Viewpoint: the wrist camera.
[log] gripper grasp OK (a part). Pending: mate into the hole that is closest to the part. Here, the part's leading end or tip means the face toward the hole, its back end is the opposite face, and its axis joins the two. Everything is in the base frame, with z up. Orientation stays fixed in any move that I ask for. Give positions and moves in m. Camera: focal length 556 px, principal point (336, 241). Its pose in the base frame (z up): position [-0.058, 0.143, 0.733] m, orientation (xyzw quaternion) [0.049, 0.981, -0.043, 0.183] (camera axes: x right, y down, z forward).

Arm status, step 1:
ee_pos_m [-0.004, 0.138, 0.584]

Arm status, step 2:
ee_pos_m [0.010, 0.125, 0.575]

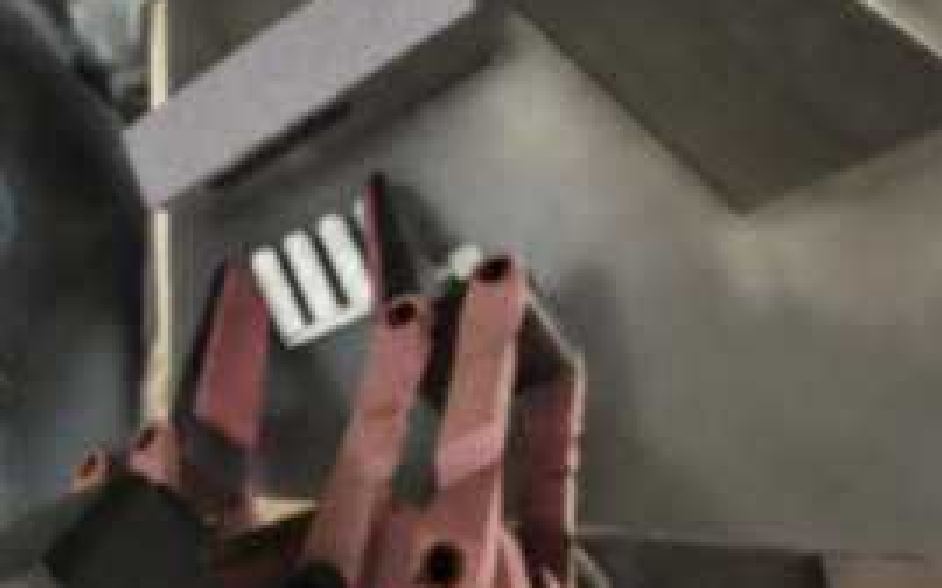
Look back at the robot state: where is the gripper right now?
[0.010, 0.125, 0.575]
